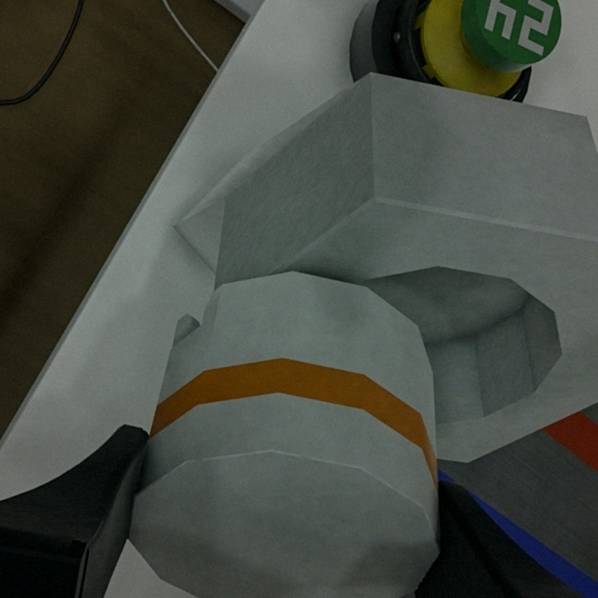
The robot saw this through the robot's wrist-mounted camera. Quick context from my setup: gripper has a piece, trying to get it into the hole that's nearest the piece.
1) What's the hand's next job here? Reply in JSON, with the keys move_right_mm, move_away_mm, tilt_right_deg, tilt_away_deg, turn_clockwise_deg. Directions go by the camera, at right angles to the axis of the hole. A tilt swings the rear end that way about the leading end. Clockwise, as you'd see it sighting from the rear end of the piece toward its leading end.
{"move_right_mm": 32.1, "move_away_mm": 5.4, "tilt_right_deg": 2, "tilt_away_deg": 6, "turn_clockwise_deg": 0}
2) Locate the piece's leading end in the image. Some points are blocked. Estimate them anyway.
[299, 368]
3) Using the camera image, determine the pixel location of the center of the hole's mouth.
[429, 355]
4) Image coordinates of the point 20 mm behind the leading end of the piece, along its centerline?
[293, 434]
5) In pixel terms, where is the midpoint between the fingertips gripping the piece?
[282, 503]
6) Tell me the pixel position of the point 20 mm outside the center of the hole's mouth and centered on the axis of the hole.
[434, 422]
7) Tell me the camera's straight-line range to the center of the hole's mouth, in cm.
22.2 cm
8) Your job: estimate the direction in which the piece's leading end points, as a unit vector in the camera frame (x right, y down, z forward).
[0.07, -0.69, 0.72]
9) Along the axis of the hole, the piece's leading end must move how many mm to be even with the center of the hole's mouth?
7.5 mm
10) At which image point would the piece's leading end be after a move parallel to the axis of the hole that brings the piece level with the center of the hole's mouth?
[300, 344]
